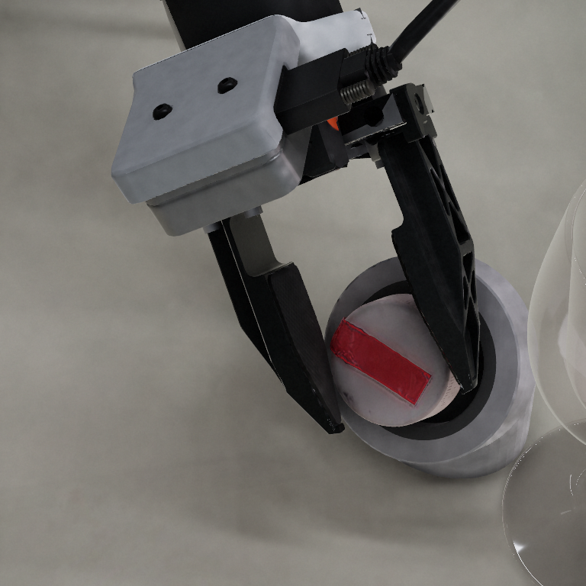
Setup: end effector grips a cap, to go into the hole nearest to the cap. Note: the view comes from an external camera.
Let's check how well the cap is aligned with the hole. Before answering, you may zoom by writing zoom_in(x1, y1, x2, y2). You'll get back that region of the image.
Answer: zoom_in(290, 240, 550, 500)
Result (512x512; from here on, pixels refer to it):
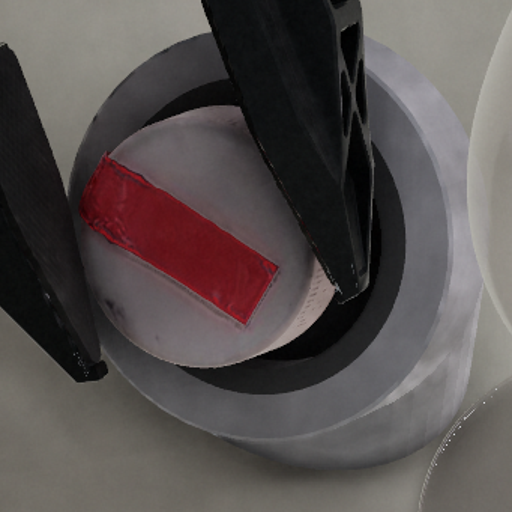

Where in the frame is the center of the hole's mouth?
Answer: (253, 235)

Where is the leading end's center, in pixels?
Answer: (228, 231)

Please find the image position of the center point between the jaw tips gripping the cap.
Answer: (221, 337)

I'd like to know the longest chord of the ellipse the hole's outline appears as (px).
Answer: 269 px

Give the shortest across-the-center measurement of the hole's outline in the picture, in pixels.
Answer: 247 px

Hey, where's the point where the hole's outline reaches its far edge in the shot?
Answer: (136, 273)

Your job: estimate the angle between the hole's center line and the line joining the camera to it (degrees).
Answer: 22 deg

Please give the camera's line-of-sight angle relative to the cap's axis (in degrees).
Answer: 22 deg

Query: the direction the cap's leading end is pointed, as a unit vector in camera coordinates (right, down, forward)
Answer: [0.41, -0.10, 0.91]

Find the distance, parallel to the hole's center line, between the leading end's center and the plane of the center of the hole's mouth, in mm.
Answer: 7.7 mm

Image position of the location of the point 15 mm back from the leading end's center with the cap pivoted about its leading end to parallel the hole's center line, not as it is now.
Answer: (192, 242)

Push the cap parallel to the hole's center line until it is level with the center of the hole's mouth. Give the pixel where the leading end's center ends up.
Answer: (246, 225)

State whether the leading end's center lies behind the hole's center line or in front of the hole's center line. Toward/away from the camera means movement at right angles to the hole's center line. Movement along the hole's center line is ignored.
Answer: Behind

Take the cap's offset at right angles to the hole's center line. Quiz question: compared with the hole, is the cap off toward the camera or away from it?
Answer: Away from it

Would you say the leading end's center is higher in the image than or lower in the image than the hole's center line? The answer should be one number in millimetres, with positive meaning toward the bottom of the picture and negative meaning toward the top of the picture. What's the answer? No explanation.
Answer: -1.9

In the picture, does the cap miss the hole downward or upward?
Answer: It misses upward in the picture.

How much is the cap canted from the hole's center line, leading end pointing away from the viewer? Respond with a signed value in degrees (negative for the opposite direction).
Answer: 0

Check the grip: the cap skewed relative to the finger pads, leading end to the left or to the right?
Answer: Right

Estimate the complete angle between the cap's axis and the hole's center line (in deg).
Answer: 1 deg
